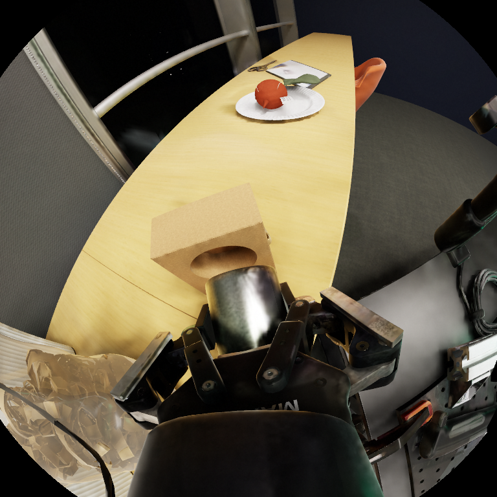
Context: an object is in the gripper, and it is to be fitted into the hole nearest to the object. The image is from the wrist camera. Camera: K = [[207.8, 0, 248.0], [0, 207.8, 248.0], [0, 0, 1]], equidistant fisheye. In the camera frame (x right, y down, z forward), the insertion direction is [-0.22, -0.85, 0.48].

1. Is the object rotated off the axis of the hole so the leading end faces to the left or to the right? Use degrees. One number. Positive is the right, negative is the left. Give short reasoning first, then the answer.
Leading end at (239, 275)
50 mm back along its center line: (254, 337)
If it were straight, that would be at (254, 337)
The difference has a component of 1.1 px to the right
At about 1.35 px/mm, that's 1.1 / 1.35 = 0.8 mm
Its rear end leans asin(0.8 / 50) = 1° that way, so its leading end points to the left
Answer: -1
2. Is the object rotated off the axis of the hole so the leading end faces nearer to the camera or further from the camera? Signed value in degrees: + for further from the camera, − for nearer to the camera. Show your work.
If it were straight, the object would be seen about 68° from end-on
It's seen about 79° from end-on
Its rear end leans 79 - 68 = 11° further from the camera, so its leading end points nearer to the camera
Answer: -11
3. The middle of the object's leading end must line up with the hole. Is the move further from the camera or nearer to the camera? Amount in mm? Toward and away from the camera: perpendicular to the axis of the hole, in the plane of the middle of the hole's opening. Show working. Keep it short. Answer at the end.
Leading end at (239, 275), hole at (224, 264)
Gap along the axis ≈ 17.7 mm
Pushed straight in, it lands at (235, 256)
Its miss has a component of 5.5 px nearer to the camera
Scale that way ≈ 0.53 px/mm
Offset = 5.5 / 0.53 = 10.4 mm
Answer: Further, 10.4 mm
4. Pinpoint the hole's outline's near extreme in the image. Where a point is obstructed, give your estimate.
(219, 247)
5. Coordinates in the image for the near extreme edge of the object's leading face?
(239, 267)
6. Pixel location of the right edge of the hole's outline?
(257, 257)
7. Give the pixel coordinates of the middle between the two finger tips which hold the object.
(247, 301)
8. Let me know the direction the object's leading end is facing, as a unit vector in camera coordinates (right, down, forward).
[-0.23, -0.92, 0.31]
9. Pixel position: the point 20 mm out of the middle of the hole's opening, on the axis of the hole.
(228, 285)
